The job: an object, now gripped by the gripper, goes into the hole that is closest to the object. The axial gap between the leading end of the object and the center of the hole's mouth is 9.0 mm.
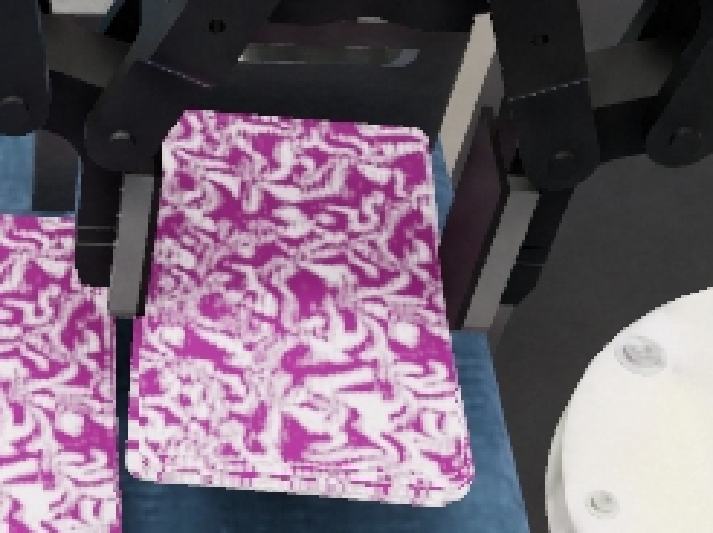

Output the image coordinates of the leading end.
(278, 120)

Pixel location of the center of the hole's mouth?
(252, 51)

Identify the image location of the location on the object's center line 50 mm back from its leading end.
(292, 306)

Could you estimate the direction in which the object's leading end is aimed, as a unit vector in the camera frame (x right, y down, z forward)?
[0.05, -0.82, 0.57]

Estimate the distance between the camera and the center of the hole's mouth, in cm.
35.3 cm

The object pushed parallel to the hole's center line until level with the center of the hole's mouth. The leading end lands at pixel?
(274, 90)

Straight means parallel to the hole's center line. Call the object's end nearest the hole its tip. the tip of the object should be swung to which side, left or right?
left

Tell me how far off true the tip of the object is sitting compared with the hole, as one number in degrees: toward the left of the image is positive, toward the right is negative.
-2°

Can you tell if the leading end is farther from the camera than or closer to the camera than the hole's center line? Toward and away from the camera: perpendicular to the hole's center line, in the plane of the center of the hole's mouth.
Farther

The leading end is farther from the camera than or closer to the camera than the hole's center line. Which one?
Farther

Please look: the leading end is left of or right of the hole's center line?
Right

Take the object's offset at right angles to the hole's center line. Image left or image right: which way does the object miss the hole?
Image right
